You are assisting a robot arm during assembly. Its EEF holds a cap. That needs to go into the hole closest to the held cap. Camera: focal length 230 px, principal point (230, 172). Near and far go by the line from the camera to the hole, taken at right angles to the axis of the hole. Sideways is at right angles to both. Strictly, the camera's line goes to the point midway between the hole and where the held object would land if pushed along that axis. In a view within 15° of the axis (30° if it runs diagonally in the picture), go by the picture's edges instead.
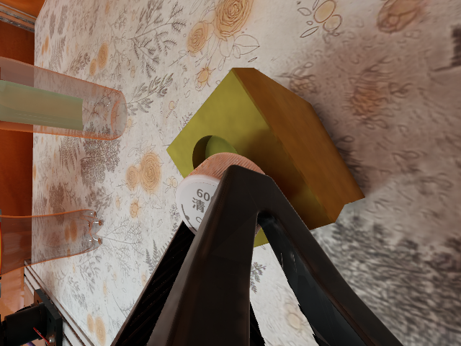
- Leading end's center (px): (234, 190)
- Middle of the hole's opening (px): (216, 168)
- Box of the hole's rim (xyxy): [192, 135, 244, 199]
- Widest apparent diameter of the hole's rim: 68 px
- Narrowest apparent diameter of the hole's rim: 47 px
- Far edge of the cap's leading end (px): (209, 202)
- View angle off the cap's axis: 43.6°
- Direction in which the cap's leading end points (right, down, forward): [0.47, -0.46, 0.75]
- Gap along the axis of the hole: 14 mm
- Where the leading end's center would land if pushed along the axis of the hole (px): (254, 176)
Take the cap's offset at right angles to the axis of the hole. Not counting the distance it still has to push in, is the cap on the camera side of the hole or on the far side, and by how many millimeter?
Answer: On the camera side, 17 mm.
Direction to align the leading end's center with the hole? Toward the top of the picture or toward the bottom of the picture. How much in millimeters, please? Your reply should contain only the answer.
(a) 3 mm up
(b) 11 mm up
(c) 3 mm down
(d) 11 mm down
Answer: b
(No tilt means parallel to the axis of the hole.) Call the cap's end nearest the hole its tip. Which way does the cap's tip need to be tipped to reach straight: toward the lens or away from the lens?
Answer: Toward the lens, by 3.1°.
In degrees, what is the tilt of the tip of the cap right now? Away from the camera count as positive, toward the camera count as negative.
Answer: +3.1°
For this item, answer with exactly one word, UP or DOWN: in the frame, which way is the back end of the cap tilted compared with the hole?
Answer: DOWN
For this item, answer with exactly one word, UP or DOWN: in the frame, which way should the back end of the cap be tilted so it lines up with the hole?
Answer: UP
